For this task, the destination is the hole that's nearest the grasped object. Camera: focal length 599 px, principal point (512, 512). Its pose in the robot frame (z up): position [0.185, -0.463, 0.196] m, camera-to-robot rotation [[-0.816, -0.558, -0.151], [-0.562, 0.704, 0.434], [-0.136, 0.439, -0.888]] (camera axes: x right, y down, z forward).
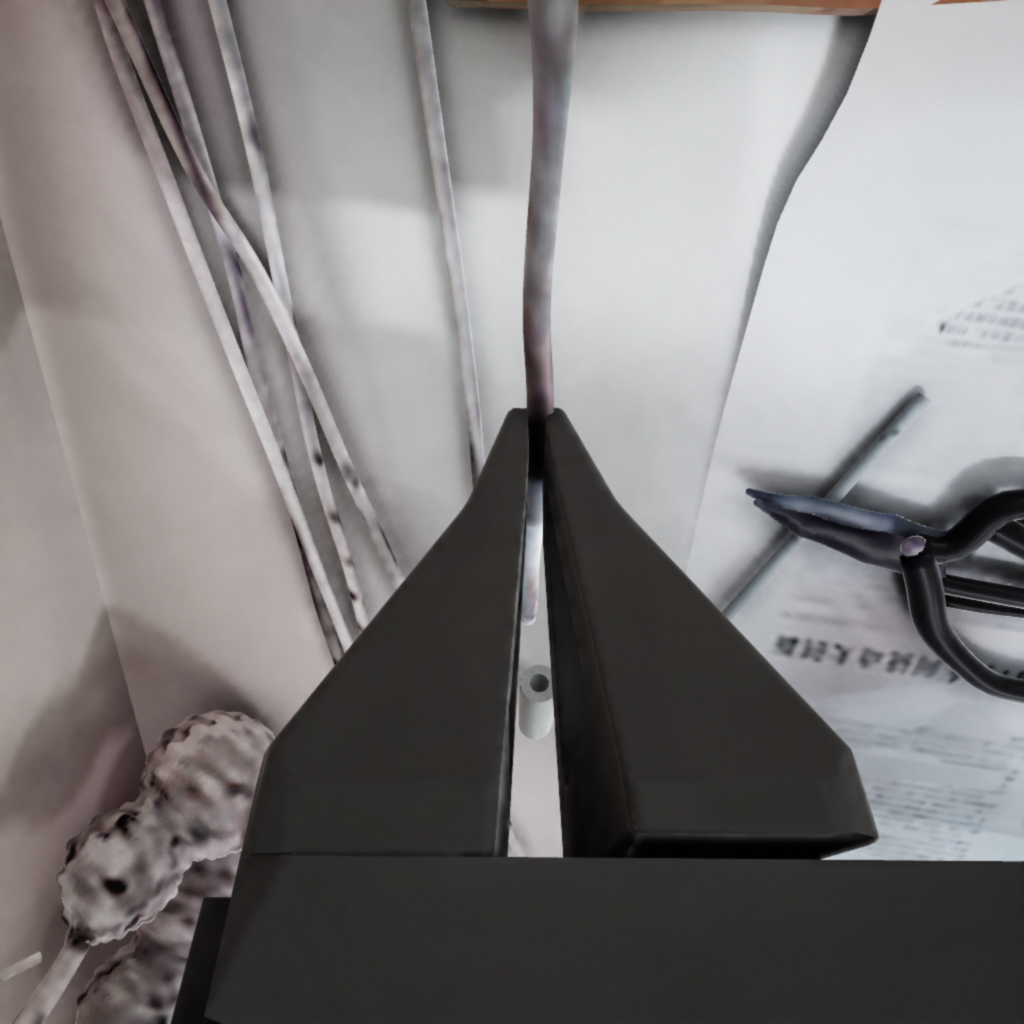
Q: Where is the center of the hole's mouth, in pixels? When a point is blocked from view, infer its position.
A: (539, 683)
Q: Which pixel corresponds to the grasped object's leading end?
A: (527, 617)
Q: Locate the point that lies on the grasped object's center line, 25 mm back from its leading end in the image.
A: (528, 574)
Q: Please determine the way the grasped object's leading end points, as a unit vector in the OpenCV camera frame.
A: [0.01, 0.59, 0.81]
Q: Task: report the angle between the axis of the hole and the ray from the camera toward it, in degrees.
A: 20
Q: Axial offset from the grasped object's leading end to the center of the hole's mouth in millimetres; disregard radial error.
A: 37.0 mm
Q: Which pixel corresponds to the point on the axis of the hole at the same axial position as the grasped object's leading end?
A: (544, 637)
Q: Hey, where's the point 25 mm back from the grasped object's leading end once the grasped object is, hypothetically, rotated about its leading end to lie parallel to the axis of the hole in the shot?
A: (529, 574)
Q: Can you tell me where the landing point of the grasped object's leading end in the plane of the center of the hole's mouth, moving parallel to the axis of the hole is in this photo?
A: (525, 665)
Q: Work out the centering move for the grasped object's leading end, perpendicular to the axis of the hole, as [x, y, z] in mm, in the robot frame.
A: [-6.0, -0.7, 4.6]
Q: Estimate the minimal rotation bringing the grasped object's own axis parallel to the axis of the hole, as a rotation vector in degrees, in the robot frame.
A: [0, -1, -1]
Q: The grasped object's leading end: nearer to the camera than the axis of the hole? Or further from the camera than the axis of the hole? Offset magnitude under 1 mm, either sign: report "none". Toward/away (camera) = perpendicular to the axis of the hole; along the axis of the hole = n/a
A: further
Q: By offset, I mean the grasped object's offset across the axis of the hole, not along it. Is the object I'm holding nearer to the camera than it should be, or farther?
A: It's farther than it should be.
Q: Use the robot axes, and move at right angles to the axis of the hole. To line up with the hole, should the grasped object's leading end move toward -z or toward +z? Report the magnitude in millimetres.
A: 4.6 mm +z
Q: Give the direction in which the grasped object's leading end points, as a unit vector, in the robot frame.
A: [-0.46, 0.76, -0.46]
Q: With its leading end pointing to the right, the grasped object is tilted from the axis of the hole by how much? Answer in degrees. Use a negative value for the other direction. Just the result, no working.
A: +1
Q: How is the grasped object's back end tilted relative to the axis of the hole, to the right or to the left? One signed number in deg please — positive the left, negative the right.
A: +1
